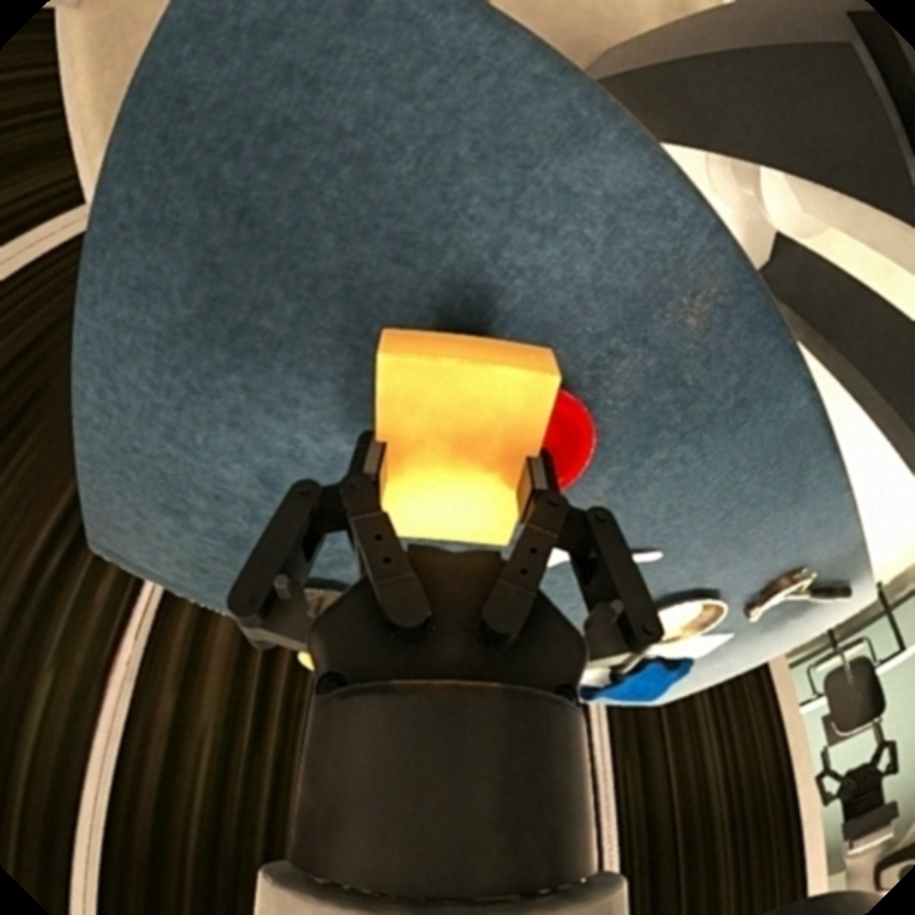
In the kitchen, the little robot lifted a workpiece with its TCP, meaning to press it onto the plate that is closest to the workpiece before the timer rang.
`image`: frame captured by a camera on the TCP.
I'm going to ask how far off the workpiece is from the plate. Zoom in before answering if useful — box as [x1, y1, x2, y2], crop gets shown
[210, 160, 710, 660]
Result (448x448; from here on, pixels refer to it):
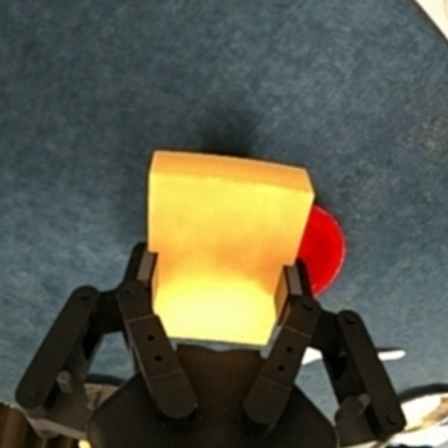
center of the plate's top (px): (268, 260)
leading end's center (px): (220, 245)
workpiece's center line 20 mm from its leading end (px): (219, 271)
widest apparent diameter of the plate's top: 154 px
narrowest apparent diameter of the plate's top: 114 px
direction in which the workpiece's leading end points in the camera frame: [0.02, -0.65, 0.76]
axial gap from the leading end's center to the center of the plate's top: 22 mm
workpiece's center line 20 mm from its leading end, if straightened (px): (219, 272)
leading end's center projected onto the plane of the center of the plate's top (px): (220, 220)
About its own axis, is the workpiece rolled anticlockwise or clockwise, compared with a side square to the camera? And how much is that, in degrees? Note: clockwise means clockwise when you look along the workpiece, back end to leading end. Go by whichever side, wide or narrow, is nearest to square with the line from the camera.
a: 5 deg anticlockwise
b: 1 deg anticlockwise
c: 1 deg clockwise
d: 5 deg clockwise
d
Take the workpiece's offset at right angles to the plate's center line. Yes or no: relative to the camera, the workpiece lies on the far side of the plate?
No
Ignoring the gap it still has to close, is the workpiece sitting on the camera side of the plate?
Yes
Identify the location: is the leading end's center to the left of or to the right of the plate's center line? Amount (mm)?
left, 27 mm
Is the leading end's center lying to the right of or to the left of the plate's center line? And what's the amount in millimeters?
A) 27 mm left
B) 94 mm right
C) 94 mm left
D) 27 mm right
A
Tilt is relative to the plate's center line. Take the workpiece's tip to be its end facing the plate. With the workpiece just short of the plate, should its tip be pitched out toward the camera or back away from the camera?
Out toward the camera
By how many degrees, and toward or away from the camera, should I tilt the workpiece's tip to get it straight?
4 degrees, toward the camera.
